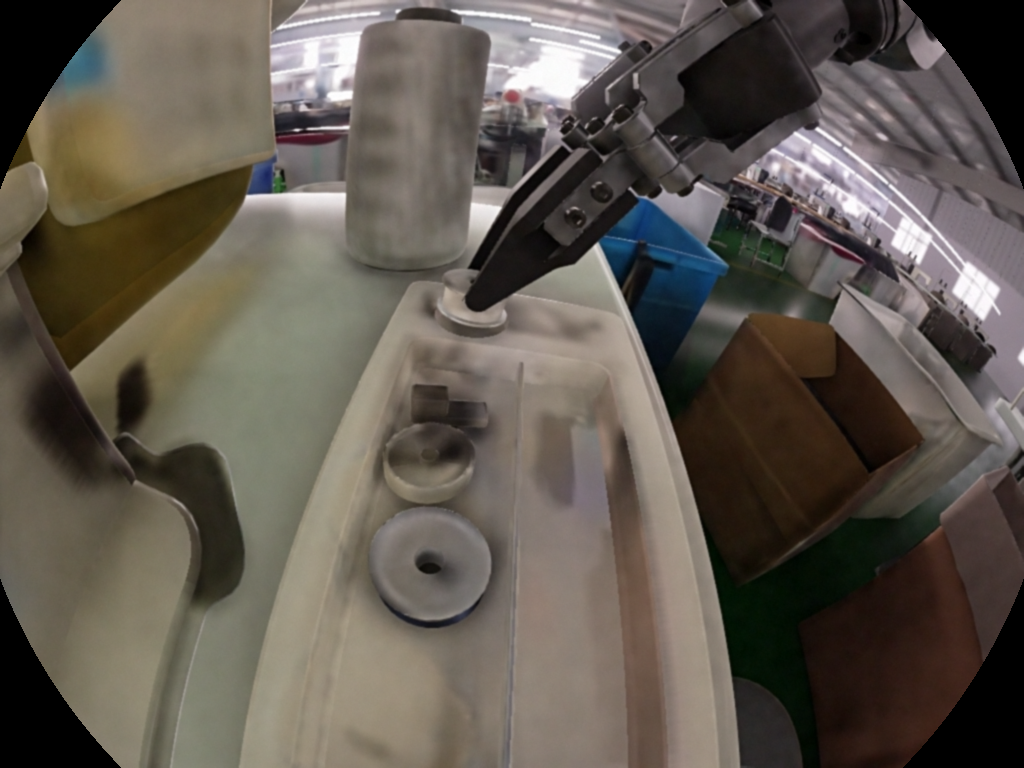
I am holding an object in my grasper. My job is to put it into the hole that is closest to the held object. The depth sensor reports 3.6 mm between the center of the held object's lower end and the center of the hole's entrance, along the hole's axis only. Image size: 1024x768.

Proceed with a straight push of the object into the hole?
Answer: Not yet. Swing the object's upper end 6° left and 6° towards the camera, pivoting on its bottom. Move the object 1.6 mm away from the camera. Then push it straight in.
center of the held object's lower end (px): (471, 309)
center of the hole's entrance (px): (471, 316)
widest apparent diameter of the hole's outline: 75 px
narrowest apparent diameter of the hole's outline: 40 px
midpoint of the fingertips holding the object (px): (469, 293)
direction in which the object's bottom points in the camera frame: [-0.27, 0.78, 0.57]
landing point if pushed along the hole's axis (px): (470, 318)
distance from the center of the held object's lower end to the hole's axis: 1.7 mm
